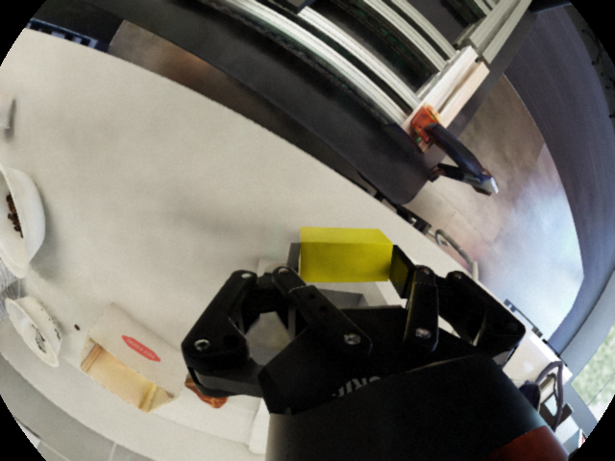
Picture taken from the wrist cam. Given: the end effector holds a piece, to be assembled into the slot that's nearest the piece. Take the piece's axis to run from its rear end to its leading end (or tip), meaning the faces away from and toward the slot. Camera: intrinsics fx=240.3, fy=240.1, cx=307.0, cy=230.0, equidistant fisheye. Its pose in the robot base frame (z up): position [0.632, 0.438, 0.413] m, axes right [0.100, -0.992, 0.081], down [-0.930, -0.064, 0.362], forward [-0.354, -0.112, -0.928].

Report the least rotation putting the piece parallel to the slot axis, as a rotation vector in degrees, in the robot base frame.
[0, -2, -11]
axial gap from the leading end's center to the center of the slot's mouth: 26 mm
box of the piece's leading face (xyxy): [299, 262, 388, 282]
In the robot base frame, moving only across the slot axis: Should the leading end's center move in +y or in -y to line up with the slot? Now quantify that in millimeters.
0 mm
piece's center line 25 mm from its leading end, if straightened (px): (352, 241)
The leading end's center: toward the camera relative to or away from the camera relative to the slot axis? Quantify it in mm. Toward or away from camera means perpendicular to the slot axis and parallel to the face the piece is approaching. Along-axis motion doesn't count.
0 mm
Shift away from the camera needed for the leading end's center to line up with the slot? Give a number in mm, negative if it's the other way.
0
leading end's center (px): (342, 272)
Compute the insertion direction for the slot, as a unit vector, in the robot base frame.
[-0.99, 0.13, 0.00]
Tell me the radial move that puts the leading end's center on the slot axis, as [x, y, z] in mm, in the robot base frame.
[0.0, 0.1, 0.0]
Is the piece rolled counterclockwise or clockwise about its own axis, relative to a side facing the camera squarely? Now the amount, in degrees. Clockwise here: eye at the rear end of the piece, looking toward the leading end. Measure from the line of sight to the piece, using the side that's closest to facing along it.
counterclockwise, 12°
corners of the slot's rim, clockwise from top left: (291, 284), (363, 293), (374, 316), (292, 309)
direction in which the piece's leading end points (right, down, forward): [-0.04, 0.94, 0.33]
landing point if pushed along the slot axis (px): (332, 301)
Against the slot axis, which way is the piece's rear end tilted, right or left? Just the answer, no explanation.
left
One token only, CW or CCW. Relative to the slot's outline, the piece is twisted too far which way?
CW
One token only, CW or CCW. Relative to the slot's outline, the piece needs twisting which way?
CCW
